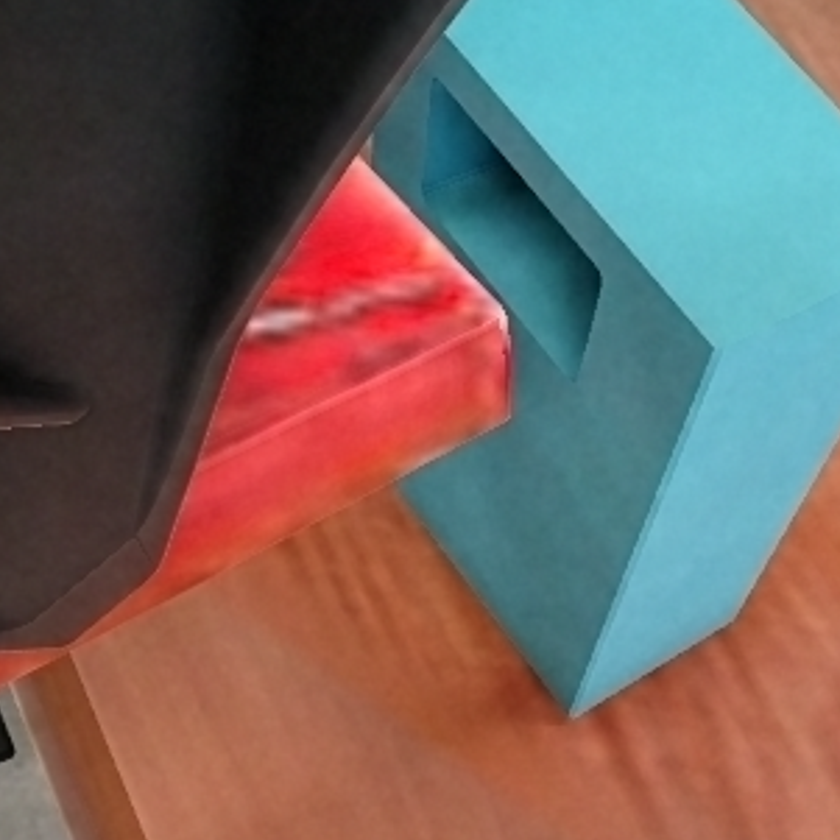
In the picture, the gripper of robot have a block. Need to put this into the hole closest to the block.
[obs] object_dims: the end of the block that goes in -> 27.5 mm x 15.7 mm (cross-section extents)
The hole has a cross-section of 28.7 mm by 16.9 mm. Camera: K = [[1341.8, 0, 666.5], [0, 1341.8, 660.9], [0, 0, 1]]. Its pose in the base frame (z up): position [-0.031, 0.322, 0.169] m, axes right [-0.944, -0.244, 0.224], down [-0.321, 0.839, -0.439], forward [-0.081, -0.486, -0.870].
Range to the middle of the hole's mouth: 14.3 cm
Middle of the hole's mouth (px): x=505, y=234

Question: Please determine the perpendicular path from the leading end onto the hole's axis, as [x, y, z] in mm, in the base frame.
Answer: [0.7, -0.5, 1.8]
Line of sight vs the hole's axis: 62.1°

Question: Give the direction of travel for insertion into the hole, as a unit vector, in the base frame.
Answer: [-0.61, -0.79, 0.00]
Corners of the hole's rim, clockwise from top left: x=432, y=71, x=605, y=275, x=575, y=387, x=421, y=198
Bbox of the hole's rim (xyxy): [421, 71, 605, 387]
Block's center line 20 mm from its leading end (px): x=255, y=367
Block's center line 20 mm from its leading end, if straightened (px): x=254, y=357

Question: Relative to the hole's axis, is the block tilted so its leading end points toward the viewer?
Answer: Yes

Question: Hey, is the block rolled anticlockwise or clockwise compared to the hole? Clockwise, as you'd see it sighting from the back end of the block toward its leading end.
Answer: Anticlockwise
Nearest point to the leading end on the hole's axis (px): x=432, y=264
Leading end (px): x=435, y=282
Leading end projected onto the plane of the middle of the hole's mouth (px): x=508, y=252

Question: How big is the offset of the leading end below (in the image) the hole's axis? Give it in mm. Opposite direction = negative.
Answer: 2

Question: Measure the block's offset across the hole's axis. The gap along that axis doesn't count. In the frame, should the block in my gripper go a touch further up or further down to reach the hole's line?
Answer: up
